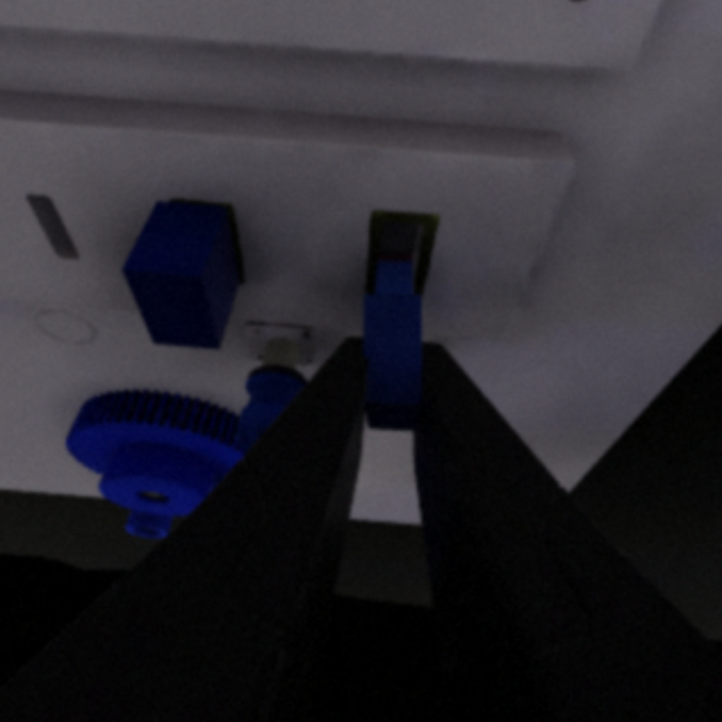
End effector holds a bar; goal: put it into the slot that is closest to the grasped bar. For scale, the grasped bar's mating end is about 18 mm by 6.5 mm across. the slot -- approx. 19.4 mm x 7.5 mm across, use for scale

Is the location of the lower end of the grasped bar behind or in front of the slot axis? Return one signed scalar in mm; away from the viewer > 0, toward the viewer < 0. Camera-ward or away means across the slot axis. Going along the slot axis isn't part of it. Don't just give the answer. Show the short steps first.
Leading end at (397, 285), slot at (398, 258)
Gap along the axis ≈ 0.5 mm
Pushed straight in, it lands at (397, 283)
Its miss has a component of 24.4 px away from the viewer
Scale that way ≈ 3.37 px/mm
Offset = 24.4 / 3.37 = 7.2 mm
Final answer: 7.2

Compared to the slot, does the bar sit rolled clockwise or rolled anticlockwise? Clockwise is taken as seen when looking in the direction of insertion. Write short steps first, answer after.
Across its leading end, its midline runs from (380, 285) to (413, 285)
Matched to the slot, that would run from (380, 283) to (413, 286)
So it's rolled about 8° anticlockwise
Final answer: anticlockwise

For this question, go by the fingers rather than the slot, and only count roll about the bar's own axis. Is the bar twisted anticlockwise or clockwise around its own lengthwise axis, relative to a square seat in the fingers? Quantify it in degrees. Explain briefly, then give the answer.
Across its leading end, its midline runs from (380, 285) to (413, 285)
Square in the fingers, that would run from (380, 283) to (413, 286)
So it's rolled about 7° anticlockwise
Final answer: anticlockwise, 7°

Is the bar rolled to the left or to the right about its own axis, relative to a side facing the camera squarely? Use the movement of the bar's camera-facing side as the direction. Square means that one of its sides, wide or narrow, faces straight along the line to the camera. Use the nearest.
left

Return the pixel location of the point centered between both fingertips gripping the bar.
(398, 353)

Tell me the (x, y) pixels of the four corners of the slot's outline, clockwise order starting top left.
(382, 220), (425, 223), (412, 292), (375, 289)

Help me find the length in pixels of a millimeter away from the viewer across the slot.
3.5

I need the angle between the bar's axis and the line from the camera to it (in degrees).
53°

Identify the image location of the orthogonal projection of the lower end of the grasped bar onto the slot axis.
(398, 260)

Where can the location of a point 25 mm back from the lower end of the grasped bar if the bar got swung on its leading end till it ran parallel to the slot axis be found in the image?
(395, 409)
